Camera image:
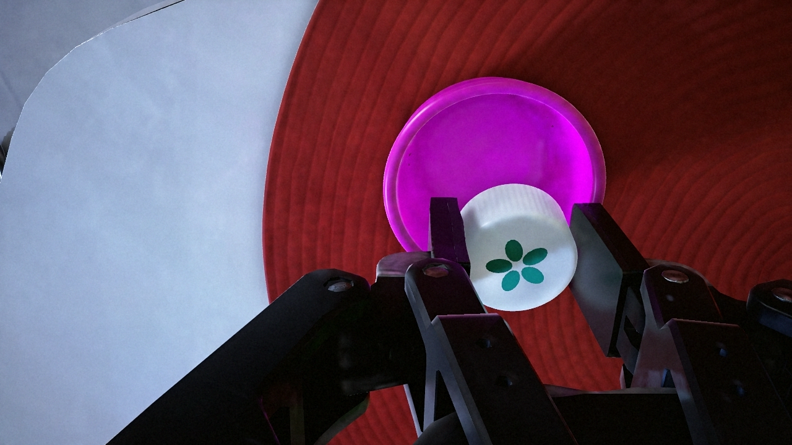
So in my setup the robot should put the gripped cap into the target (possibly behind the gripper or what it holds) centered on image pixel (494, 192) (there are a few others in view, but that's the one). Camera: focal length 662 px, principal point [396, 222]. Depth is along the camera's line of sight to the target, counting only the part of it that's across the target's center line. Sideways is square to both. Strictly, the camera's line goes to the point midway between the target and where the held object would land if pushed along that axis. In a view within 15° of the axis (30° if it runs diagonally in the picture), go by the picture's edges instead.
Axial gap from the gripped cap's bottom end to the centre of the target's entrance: 4.9 mm
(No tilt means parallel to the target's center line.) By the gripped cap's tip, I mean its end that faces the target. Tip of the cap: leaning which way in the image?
Right
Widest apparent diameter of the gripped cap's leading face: 113 px
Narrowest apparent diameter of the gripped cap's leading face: 93 px
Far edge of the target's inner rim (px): [523, 275]
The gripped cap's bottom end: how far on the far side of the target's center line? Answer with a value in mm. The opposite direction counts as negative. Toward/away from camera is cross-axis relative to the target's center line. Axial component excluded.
9.9
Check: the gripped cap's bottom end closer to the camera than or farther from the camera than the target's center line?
Farther
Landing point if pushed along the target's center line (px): [506, 223]
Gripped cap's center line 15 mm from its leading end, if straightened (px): [518, 258]
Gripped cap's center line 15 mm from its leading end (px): [517, 263]
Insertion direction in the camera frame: [0.00, -0.42, 0.91]
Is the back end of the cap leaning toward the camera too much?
No
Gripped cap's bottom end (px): [508, 231]
